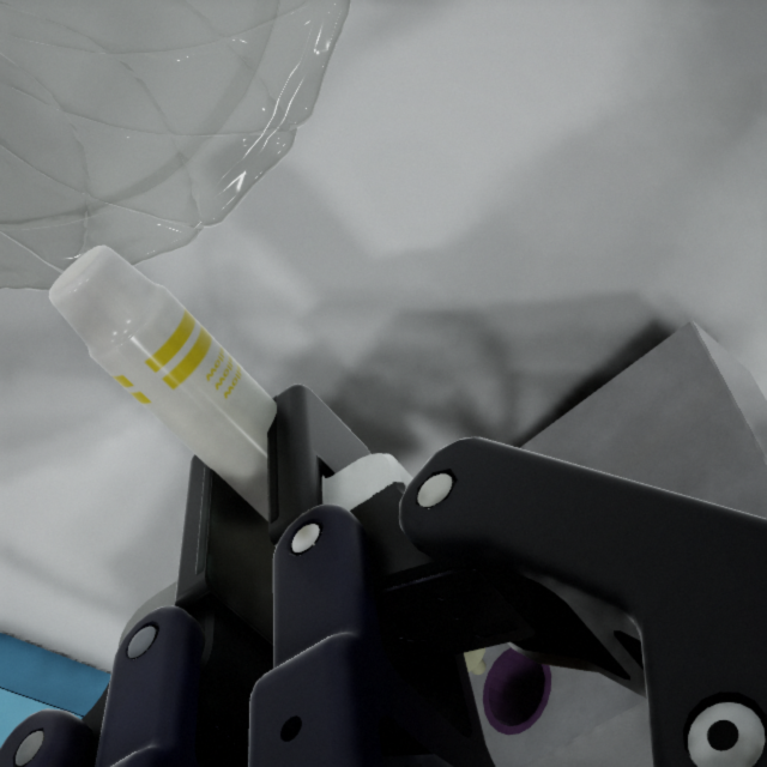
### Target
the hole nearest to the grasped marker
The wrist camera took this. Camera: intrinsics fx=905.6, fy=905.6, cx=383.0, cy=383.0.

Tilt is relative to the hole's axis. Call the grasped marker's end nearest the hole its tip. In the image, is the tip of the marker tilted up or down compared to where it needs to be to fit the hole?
down
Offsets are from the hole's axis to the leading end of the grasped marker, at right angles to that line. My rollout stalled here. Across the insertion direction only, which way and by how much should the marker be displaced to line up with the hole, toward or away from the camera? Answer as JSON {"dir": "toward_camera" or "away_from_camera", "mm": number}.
{"dir": "toward_camera", "mm": 3.1}
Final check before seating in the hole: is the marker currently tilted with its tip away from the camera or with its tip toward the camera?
It is tilted with its tip 5° away from the camera.
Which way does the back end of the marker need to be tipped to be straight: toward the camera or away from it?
The back end needs to be tipped away from the camera.
